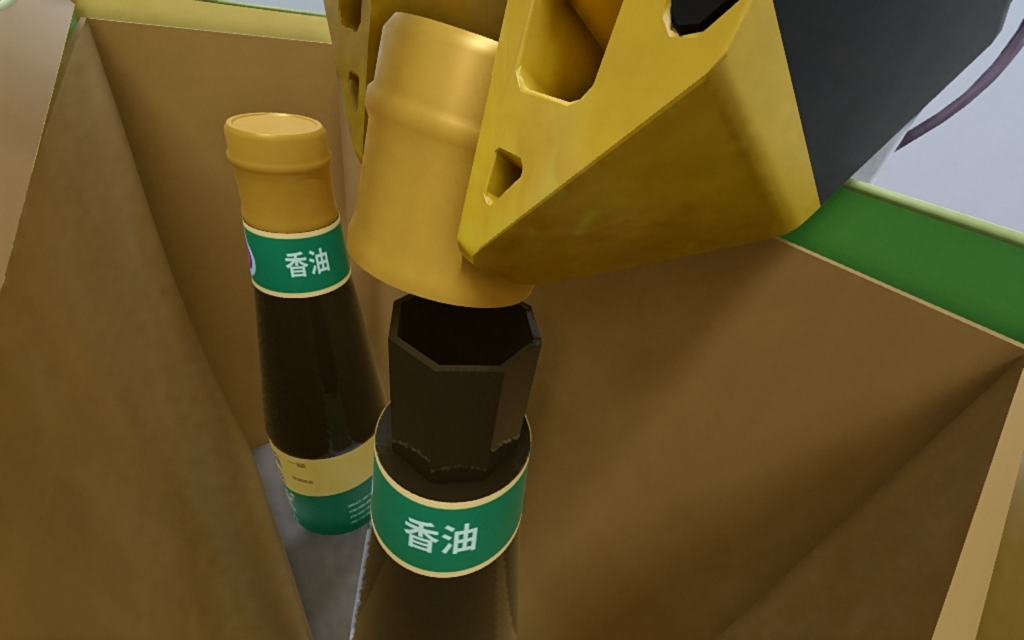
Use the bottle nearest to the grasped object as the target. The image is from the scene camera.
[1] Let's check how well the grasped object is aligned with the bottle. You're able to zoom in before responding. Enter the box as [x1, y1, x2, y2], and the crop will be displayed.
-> [280, 80, 740, 540]
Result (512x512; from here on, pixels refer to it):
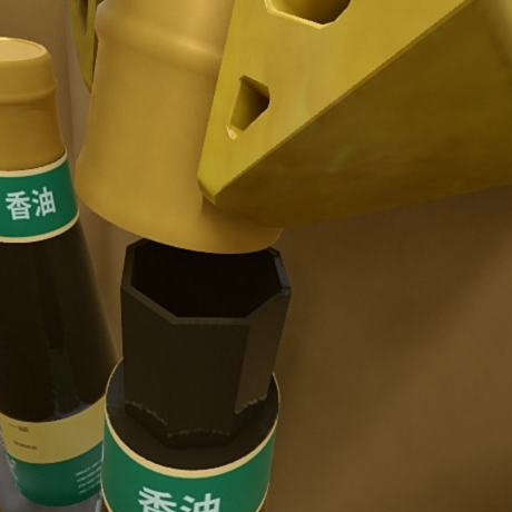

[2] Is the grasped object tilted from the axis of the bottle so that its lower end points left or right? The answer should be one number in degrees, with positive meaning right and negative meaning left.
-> -10

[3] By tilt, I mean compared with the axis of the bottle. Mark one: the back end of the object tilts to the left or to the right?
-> right

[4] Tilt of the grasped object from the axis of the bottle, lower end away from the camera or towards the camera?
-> Towards

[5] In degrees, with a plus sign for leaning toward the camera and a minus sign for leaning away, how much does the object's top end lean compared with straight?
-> -8°

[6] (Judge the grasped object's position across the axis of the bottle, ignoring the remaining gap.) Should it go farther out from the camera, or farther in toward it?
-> Farther in toward the camera, 7.3 mm.
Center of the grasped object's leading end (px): (183, 201)
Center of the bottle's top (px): (208, 267)
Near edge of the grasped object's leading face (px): (180, 248)
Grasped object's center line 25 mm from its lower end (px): (223, 40)
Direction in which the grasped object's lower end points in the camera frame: [-0.30, 0.85, 0.44]
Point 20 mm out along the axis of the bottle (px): (218, 152)
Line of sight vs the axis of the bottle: 53°
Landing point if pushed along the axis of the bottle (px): (181, 240)
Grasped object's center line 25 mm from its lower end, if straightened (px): (190, 36)
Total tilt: 13°
